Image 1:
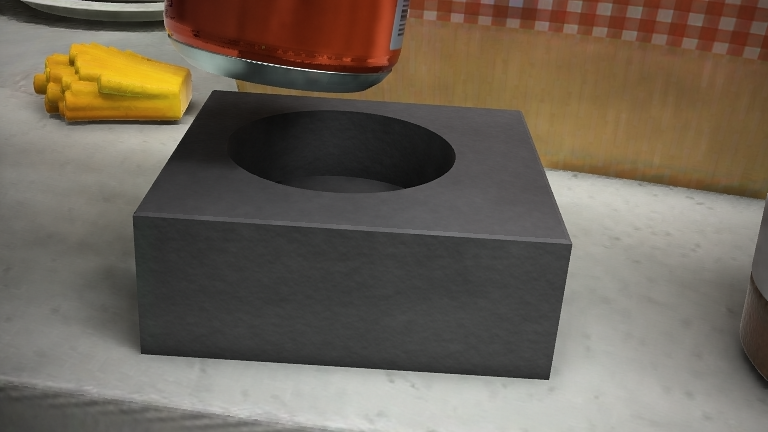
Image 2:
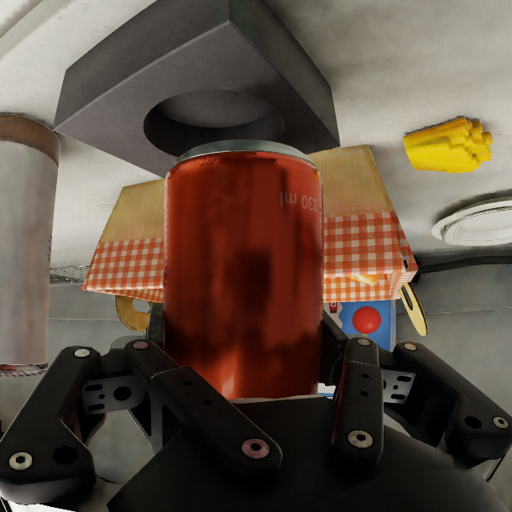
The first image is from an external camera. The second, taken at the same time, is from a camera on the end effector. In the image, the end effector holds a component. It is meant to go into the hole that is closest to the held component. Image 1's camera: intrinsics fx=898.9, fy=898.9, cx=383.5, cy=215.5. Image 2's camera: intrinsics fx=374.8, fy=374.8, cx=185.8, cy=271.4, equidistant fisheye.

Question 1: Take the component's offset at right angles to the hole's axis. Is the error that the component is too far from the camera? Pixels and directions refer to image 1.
No
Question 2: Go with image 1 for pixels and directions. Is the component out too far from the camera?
No
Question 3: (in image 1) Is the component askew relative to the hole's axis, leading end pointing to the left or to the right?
Left
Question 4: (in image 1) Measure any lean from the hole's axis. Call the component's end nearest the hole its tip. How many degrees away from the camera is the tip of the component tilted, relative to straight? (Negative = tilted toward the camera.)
-8°
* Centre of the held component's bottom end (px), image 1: (279, 72)
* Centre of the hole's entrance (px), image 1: (341, 147)
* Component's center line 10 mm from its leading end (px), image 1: (283, 37)
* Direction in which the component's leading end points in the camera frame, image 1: [-0.17, 0.94, 0.29]
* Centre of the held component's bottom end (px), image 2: (243, 159)
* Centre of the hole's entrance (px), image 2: (213, 131)
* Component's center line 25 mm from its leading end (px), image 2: (244, 217)
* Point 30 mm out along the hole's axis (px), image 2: (213, 187)
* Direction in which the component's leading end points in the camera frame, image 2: [0.01, -1.00, 0.00]
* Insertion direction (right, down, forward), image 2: [0.03, -0.98, 0.17]
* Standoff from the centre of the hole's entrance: 22.5 mm
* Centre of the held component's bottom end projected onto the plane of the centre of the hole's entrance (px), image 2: (241, 116)
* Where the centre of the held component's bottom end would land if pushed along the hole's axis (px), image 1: (278, 147)
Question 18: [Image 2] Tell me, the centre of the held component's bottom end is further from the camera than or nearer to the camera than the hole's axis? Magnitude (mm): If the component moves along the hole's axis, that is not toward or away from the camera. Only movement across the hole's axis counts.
13.5 mm nearer
